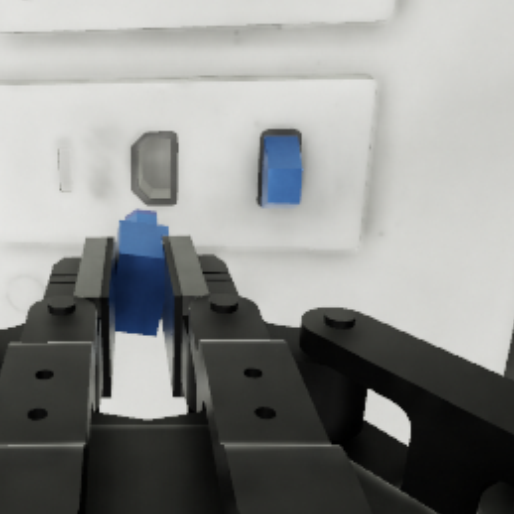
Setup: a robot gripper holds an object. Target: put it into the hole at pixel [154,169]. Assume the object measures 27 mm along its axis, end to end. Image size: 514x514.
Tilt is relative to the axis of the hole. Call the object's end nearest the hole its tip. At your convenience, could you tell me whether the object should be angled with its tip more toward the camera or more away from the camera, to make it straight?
Away
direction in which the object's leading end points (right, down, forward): [0.03, -0.49, 0.87]
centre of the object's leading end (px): (136, 239)
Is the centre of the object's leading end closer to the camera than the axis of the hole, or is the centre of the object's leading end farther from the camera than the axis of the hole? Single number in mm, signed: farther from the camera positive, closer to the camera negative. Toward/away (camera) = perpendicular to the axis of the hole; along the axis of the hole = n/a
11
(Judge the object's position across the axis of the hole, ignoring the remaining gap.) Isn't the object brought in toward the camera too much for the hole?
No
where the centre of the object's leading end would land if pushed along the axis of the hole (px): (148, 202)
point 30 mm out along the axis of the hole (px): (145, 195)
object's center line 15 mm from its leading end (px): (137, 268)
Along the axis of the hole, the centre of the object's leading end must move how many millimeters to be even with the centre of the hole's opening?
Hard to tell from nearly end-on: probably 32 to 54 mm. A look from the side would settle it.
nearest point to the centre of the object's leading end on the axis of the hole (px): (143, 201)
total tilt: 11 degrees
